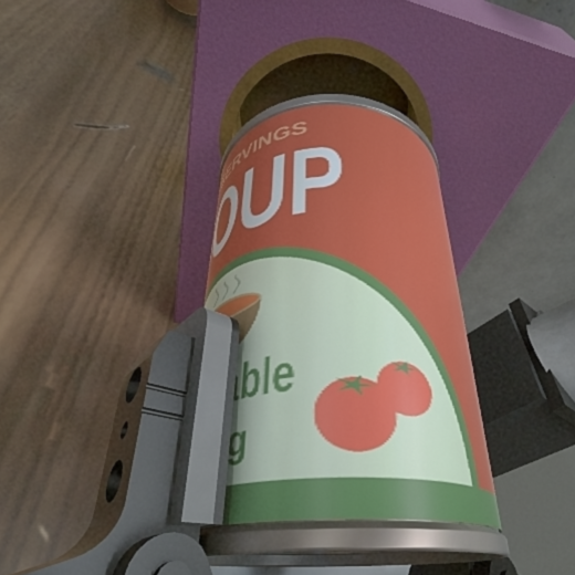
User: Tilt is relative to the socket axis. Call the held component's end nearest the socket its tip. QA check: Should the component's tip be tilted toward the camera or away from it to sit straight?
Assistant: The tip should be tilted 13.1° away from the camera.

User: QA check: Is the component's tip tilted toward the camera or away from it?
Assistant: The tip is tilted 13.1° toward the camera.

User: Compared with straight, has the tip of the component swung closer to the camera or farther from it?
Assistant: closer

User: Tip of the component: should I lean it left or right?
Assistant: Left.

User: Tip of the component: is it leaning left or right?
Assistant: Right.

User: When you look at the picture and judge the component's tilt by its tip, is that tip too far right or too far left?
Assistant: The tip is too far right.

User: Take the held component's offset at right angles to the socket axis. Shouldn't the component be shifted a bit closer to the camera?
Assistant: No

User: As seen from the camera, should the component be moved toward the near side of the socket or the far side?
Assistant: far

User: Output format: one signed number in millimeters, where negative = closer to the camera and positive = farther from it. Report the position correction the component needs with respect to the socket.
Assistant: 5
